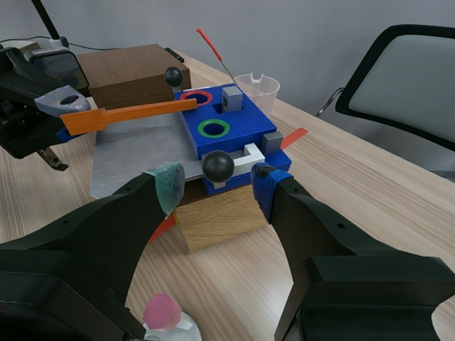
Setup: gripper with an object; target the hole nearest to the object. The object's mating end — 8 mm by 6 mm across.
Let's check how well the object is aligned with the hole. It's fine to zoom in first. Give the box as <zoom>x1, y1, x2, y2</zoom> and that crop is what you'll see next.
<zoom>150, 50, 250, 150</zoom>
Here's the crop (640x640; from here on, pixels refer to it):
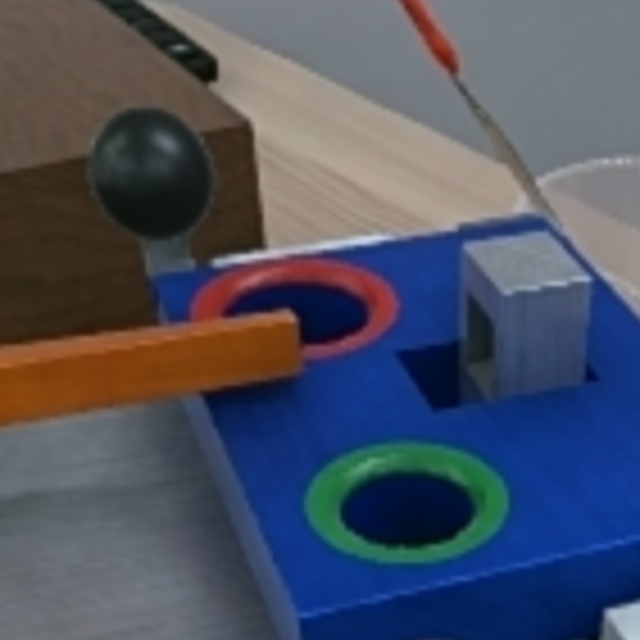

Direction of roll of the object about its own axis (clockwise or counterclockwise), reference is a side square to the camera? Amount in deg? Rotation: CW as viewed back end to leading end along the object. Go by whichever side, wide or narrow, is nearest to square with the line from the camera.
Hard to tell from this view: probably between 41 degrees clockwise and 5 degrees clockwise. A closer look or another angle would help.

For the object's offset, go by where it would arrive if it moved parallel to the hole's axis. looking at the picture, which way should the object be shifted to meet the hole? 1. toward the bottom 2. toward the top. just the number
1

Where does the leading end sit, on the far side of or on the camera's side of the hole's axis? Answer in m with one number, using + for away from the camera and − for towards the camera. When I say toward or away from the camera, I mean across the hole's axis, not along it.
0.0030

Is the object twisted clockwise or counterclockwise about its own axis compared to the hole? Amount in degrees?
Can't tell exactly from this view: somewhere between 0 degrees and 36 degrees counterclockwise. I'd look again from closer, or from another side.
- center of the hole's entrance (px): [480, 345]
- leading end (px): [298, 341]
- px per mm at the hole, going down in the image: 7.1
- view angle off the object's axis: 78 degrees
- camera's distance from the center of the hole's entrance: 19.2 cm
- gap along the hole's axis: 0.0265 m
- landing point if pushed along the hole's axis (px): [468, 313]
